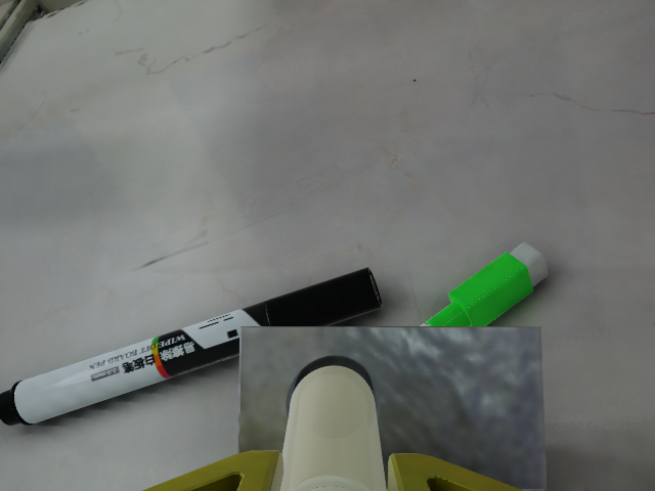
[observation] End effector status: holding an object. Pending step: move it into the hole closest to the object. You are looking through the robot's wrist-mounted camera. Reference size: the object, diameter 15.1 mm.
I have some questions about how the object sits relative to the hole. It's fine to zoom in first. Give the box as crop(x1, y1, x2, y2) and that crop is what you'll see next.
crop(200, 251, 440, 491)
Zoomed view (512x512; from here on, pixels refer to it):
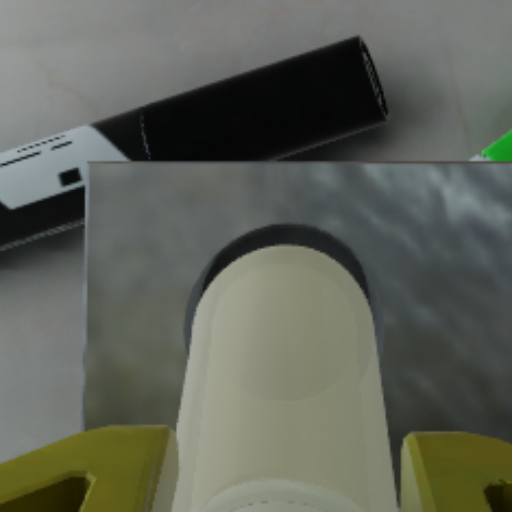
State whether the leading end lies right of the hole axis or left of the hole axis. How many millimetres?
Left, 0.1 mm
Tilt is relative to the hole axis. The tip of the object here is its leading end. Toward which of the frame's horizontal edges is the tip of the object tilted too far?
Toward the top edge
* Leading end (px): (284,332)
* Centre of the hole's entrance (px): (285,326)
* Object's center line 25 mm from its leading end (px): (281,473)
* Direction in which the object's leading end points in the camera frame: [0.02, -0.15, 0.99]
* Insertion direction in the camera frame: [0.01, 0.12, 0.99]
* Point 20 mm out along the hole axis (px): (284,352)
